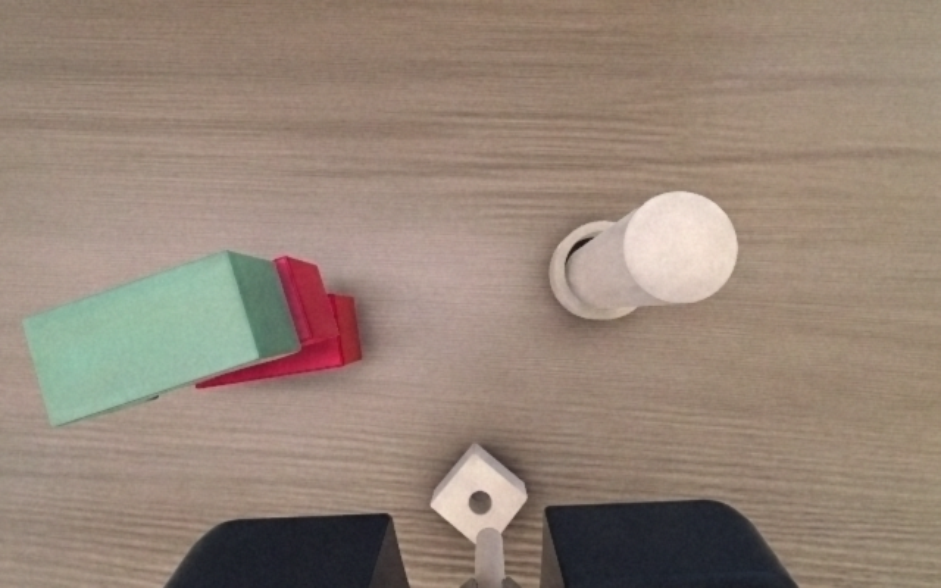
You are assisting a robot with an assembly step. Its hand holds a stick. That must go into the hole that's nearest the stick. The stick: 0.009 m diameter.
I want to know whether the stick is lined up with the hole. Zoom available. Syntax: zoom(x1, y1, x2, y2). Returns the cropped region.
zoom(410, 438, 560, 588)
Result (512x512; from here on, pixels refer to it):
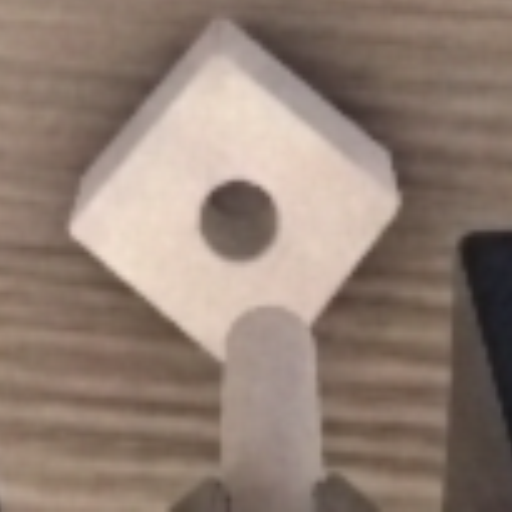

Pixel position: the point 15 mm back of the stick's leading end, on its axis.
[271, 448]

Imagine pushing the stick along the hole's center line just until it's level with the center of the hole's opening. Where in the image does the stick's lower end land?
[266, 215]

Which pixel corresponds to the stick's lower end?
[269, 345]

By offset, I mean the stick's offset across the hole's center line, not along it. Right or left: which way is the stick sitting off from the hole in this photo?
right

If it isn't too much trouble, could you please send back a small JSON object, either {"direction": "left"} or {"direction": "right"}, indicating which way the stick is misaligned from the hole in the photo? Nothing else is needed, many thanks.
{"direction": "right"}

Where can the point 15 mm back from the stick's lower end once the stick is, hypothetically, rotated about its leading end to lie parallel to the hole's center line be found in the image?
[270, 424]

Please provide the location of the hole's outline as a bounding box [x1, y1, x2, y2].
[200, 181, 278, 261]

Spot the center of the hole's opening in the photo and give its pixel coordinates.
[239, 222]

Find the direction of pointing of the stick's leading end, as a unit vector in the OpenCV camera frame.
[0.02, -0.11, 0.99]

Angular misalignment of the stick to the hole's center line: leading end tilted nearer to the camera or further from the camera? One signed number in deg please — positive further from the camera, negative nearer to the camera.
-8.8

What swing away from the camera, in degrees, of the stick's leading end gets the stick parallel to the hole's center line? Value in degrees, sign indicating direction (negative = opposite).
8.8

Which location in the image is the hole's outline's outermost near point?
[239, 181]
